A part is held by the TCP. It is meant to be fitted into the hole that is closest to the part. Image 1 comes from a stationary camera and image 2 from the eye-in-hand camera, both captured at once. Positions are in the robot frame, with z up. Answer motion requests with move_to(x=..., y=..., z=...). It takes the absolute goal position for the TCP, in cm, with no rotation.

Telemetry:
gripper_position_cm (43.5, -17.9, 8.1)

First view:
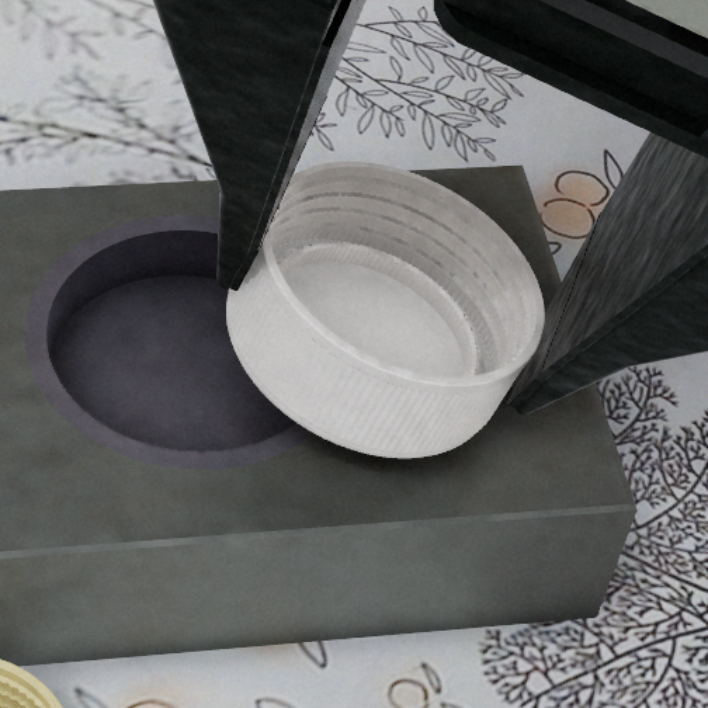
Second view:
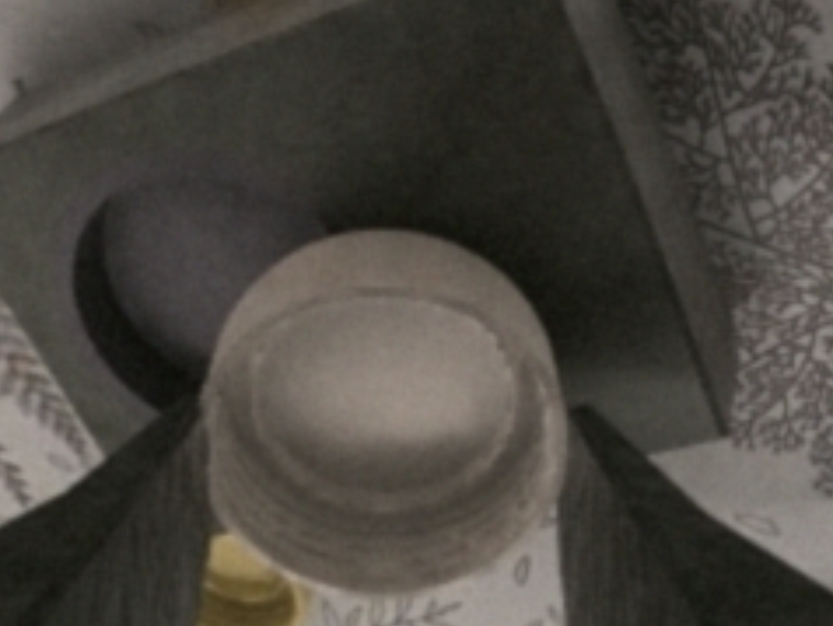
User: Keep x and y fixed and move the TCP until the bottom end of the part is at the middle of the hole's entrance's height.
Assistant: move_to(x=43.5, y=-17.9, z=7.4)

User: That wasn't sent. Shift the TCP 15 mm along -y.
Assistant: move_to(x=43.5, y=-19.4, z=8.1)
